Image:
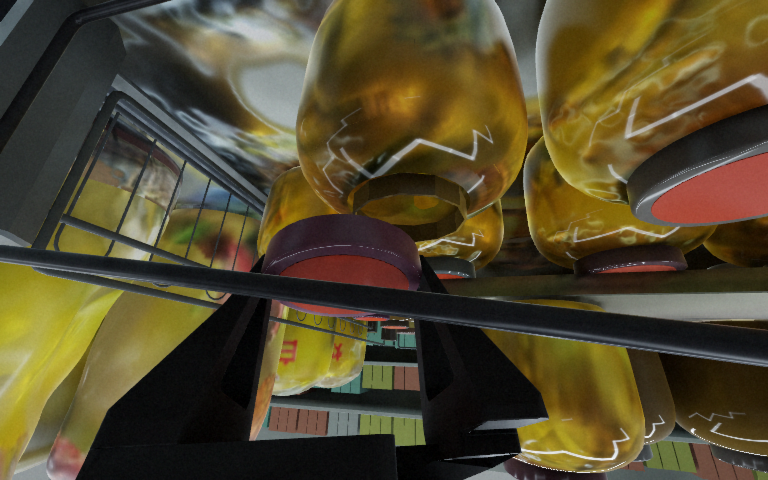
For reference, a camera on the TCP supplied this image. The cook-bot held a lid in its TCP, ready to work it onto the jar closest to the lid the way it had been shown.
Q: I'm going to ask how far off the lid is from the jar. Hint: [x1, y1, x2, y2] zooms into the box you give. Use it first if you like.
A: [150, 70, 520, 440]
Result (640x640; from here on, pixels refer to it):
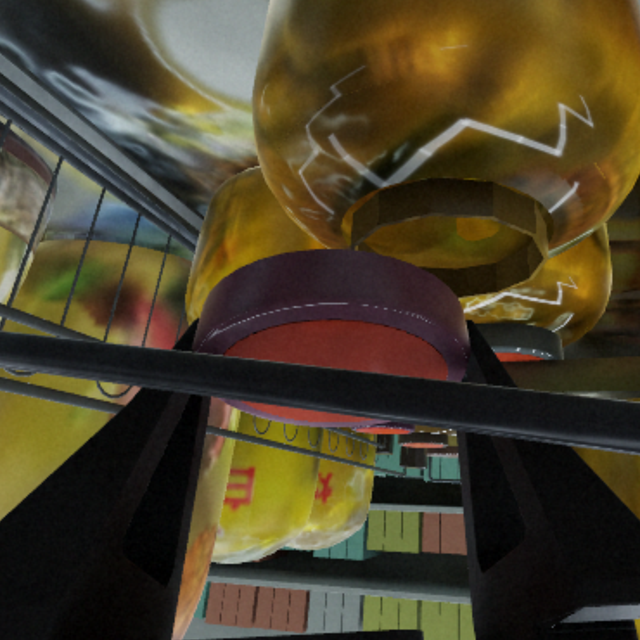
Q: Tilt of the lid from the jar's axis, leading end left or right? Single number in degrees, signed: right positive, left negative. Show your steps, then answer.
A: Leading end at [337, 332]
10 mm back along its center line: [336, 363]
If it were straight, that would be at [334, 366]
The difference has a component of 2.9 px right
At about 3.67 px/mm, that's 2.9 / 3.67 = 0.8 mm
Its tail end leans asin(0.8 / 10) = 5° that way, so its leading end points left
Answer: -5
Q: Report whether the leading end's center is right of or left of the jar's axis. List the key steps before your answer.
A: Leading end at [337, 332], jar at [447, 263]
Gap along the axis ≈ 26.4 mm
Pushed straight on, it lands at [344, 248]
Its miss has a component of 103.3 px left
Scale that way ≈ 3.23 px/mm
Offset = 103.3 / 3.23 = 32.0 mm
Answer: Left
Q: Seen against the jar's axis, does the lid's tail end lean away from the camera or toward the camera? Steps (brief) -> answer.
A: If it were straight, the lid would be seen about 73° from end-on
It's seen about 59° from end-on
Its tail end leans 73 - 59 = 14° toward the camera, so its leading end points away from the camera
Answer: Toward
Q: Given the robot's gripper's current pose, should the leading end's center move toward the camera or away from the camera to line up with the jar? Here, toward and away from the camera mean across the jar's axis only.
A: Away
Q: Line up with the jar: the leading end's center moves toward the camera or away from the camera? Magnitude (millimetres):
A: 7.6 mm away
